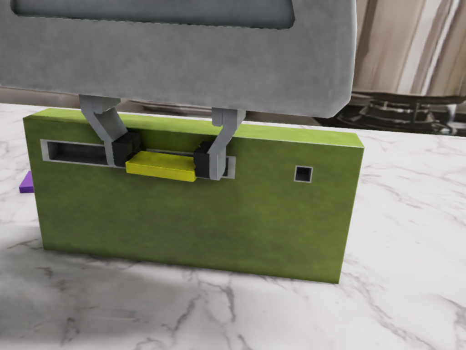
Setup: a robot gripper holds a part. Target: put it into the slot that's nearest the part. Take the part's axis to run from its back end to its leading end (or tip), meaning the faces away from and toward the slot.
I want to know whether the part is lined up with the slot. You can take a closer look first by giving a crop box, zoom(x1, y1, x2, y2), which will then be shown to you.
zoom(110, 60, 310, 260)
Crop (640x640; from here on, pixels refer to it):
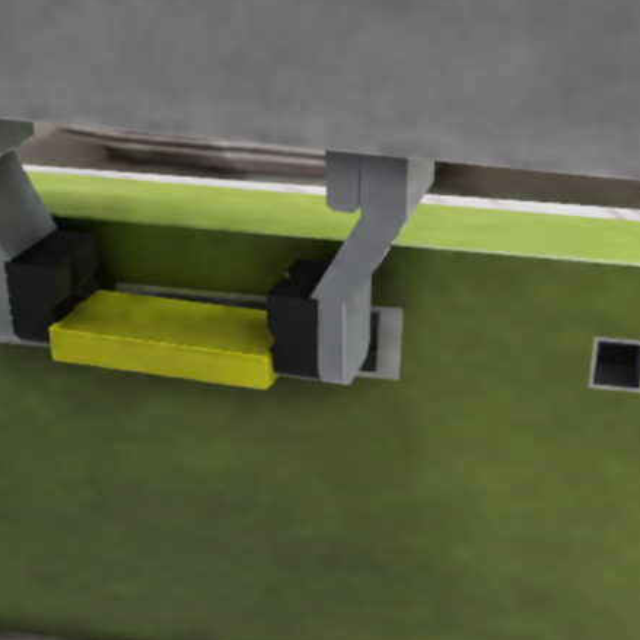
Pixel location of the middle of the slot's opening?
(257, 331)
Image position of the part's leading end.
(197, 317)
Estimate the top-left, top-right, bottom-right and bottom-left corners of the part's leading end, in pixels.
(95, 288), (301, 314), (301, 347), (98, 320)
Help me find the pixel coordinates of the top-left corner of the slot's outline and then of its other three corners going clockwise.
(137, 290), (379, 312), (376, 372), (139, 349)
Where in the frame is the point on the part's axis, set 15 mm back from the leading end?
(166, 349)
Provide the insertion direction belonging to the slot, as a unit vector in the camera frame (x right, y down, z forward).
[0.12, -0.37, 0.92]
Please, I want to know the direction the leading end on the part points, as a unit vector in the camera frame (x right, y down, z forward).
[0.25, -0.43, 0.87]
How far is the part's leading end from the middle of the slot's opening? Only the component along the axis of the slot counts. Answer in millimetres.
6 mm
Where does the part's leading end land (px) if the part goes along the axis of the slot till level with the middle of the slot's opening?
(205, 307)
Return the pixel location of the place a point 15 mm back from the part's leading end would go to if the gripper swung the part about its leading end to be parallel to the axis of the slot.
(175, 344)
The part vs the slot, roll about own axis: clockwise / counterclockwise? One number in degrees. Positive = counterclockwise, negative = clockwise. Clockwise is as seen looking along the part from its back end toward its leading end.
0.9
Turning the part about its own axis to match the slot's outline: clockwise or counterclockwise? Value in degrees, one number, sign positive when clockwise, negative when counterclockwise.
0.9
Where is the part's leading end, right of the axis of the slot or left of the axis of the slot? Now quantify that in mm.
left, 10 mm
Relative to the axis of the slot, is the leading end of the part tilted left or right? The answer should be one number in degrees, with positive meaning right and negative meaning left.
7.3
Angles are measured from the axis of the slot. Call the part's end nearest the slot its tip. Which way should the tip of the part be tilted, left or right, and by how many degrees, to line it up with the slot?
Left, 7.3 degrees
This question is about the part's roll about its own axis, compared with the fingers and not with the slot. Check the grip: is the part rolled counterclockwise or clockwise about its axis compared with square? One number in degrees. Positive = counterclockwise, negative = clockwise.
0.1
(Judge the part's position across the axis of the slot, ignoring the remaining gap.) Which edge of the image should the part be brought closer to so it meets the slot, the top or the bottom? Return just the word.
bottom
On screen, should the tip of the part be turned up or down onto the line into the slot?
down
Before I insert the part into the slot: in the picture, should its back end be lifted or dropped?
Lifted
